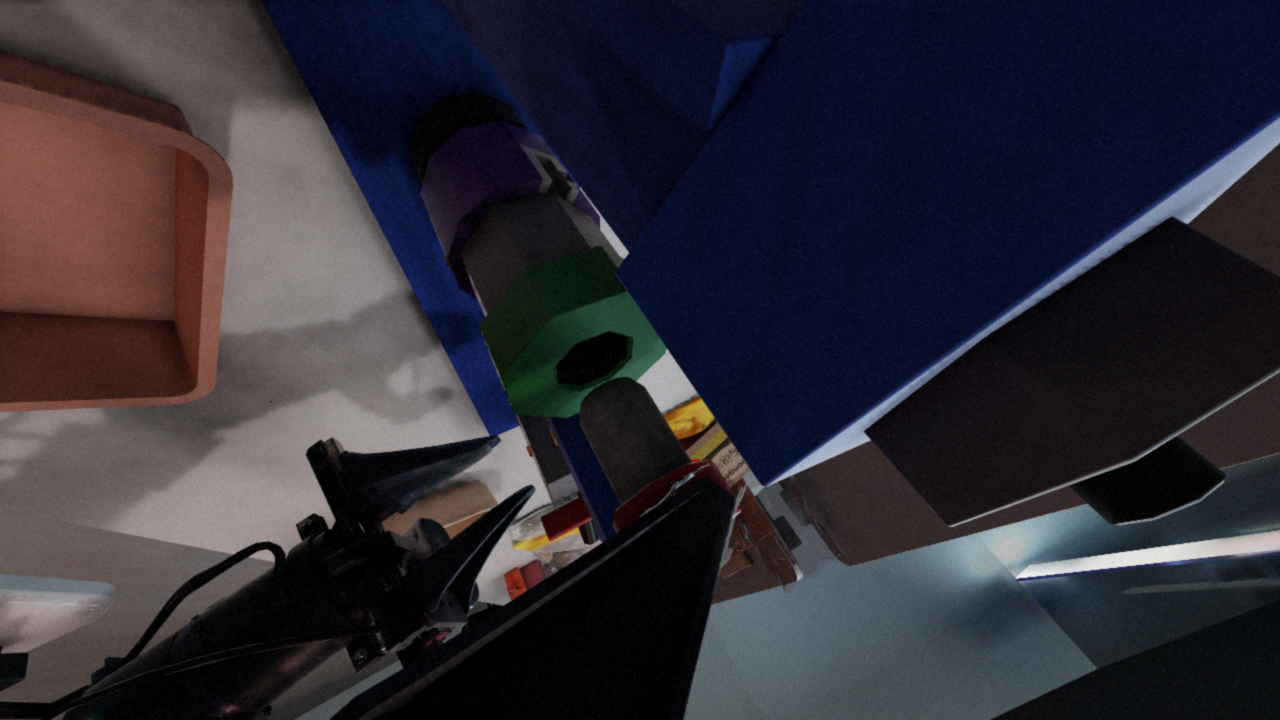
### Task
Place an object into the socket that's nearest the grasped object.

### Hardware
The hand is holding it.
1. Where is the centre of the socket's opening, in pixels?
(594, 362)
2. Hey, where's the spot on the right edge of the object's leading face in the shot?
(635, 379)
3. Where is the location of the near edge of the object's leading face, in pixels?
(599, 383)
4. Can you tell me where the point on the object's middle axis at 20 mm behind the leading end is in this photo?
(635, 445)
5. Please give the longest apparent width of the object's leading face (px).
65
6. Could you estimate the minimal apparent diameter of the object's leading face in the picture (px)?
27
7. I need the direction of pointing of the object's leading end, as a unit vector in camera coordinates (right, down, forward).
[-0.48, -0.75, 0.45]
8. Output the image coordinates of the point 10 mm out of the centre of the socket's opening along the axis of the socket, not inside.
(607, 384)
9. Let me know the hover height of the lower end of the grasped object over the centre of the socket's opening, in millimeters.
12.7
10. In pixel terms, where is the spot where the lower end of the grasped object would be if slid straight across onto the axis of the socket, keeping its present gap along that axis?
(610, 390)
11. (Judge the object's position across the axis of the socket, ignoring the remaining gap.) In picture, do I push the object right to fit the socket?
Yes
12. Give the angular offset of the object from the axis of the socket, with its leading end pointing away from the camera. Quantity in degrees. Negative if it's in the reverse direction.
-1
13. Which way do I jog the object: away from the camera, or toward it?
toward
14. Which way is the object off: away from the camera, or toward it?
away
